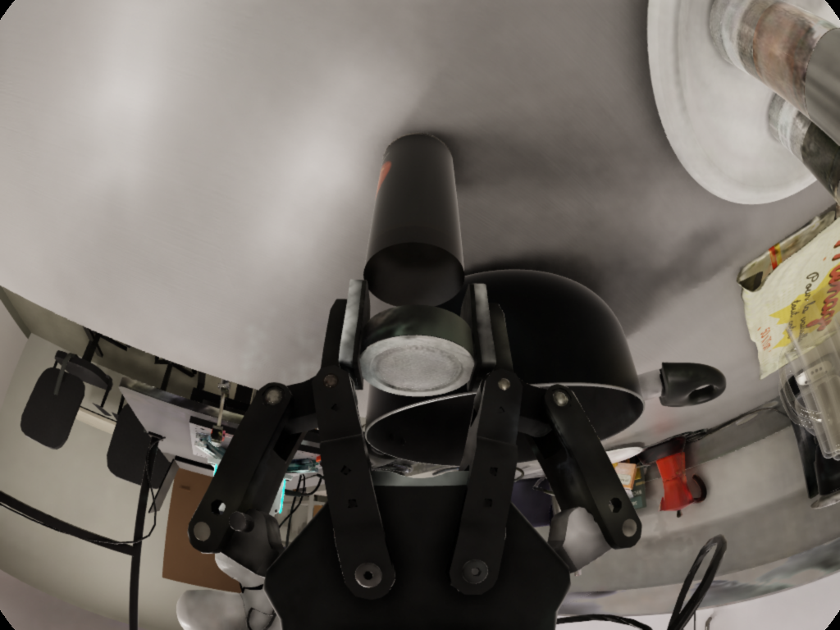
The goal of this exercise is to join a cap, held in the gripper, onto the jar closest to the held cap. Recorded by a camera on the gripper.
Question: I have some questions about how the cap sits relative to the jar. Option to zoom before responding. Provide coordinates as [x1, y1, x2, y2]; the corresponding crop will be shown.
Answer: [320, 180, 510, 370]
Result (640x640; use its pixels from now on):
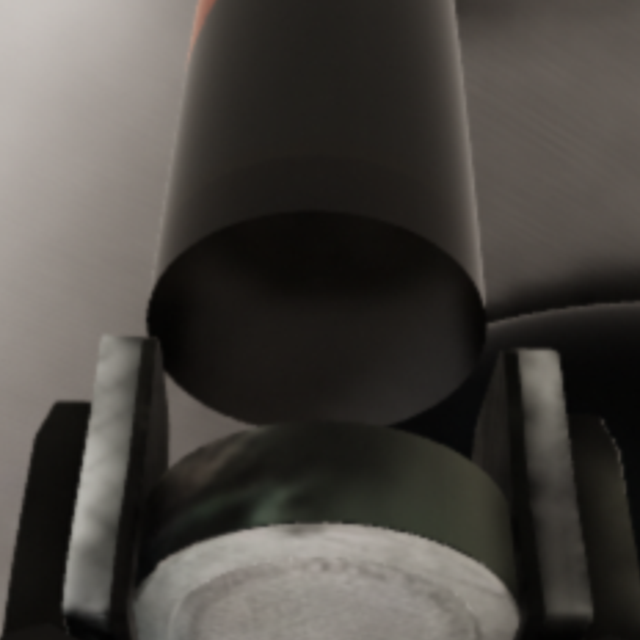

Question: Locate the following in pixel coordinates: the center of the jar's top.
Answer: (316, 334)

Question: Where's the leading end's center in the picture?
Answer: (327, 541)

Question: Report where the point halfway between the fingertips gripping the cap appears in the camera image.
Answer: (327, 381)

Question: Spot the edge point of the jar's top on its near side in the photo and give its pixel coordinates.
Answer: (318, 209)

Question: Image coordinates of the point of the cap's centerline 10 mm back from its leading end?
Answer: (325, 621)

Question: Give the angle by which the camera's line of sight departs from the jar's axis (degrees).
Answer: 49°

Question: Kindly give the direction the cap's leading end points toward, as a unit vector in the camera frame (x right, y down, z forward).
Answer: [0.01, -0.78, 0.63]

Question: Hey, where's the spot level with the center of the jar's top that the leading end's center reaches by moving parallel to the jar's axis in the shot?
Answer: (330, 357)

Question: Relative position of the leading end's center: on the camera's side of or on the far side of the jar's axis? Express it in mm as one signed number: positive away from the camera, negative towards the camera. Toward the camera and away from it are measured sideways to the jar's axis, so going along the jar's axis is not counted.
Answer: 4

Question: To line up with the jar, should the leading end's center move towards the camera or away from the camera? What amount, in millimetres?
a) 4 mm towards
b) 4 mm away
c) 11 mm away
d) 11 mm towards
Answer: a

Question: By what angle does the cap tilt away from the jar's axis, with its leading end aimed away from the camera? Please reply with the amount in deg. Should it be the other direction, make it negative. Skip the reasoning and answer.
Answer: 4
